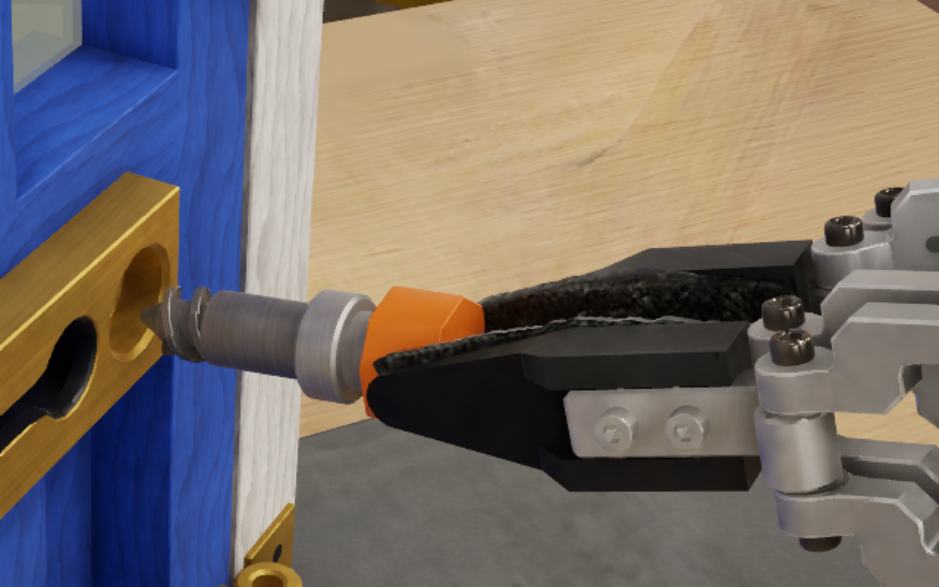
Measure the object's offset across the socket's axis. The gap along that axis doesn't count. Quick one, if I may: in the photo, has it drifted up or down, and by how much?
Down, 2 mm
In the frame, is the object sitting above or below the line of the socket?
Below
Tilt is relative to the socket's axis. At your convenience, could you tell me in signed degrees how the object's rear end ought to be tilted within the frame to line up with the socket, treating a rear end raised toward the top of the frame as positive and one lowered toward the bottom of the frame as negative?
-7°
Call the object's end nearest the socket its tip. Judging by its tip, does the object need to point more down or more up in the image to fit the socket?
up
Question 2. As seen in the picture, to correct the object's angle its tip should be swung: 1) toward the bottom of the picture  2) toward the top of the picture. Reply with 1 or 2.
2
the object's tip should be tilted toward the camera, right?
yes
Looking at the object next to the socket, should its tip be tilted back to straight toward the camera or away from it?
Its tip should be tilted back toward the camera.
